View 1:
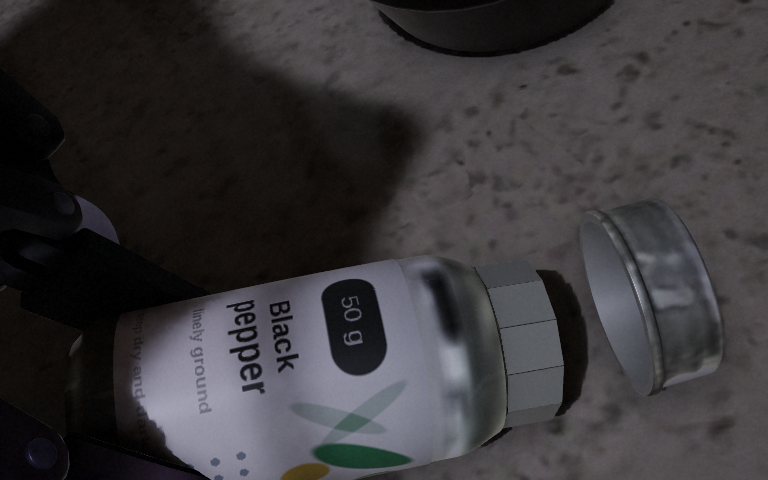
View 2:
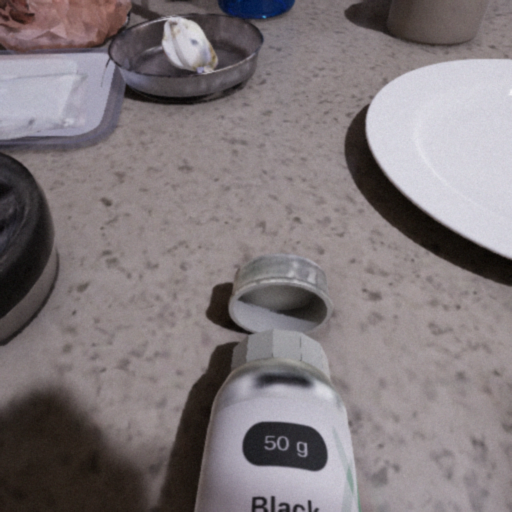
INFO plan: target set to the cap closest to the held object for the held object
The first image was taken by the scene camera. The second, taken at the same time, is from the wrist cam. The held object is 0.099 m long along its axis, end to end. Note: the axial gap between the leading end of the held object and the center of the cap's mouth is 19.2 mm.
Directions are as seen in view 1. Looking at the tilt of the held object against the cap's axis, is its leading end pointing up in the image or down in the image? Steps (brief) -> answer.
Leading end at [532, 337]
50 mm back along its center line: [314, 374]
If it were straight, that would be at [321, 398]
The difference has a component of 24.9 px up in the image
At about 4.53 px/mm, that's 24.9 / 4.53 = 5.5 mm
Its tail end leans asin(5.5 / 50) = 6° that way, so its leading end points down in the image
Answer: Down
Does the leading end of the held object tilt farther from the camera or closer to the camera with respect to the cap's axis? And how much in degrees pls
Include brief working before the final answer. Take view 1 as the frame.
If it were straight, the held object would be seen about 82° from end-on
It's seen about 72° from end-on
Its tail end leans 82 - 72 = 10° closer to the camera, so its leading end points farther from the camera
Answer: Farther, 10 deg
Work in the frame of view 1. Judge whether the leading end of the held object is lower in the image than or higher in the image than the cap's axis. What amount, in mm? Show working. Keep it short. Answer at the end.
Leading end at [532, 337], cap at [614, 302]
Gap along the axis ≈ 19.2 mm
Pushed straight in, it lands at [613, 314]
Its miss has a component of 10.5 px down in the image
Scale that way ≈ 4.51 px/mm
Offset = 10.5 / 4.51 = 2.3 mm
Answer: Lower, 2.3 mm
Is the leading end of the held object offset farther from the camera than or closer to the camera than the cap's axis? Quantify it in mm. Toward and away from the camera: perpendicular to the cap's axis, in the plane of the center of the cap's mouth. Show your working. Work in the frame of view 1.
View 1: leading end at [532, 337], cap at [614, 302]
View 2: leading end at [278, 361], cap at [279, 311]
Let g be the gap along the axis, d the offset away from view 1's camera, and s the offset downward in view 1
s ≈ 2.3 mm
In view 1 it looks 19.8 mm out along the axis: 0.97 g + 0.24 d = 19.8
In view 2 it looks -0.4 mm across the axis (right is positive): -0.53 d + 0.85 s = -0.4
Solving: g = 19.3 mm, d = 4.4 mm
Answer: Farther, 4.4 mm
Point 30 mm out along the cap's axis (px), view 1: [485, 340]
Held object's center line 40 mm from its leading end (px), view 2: [278, 474]
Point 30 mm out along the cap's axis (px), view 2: [280, 383]
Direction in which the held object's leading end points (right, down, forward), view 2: [0.05, -0.59, 0.80]
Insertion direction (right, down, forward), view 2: [0.04, -0.74, 0.67]
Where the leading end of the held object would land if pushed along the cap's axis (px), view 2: [278, 318]
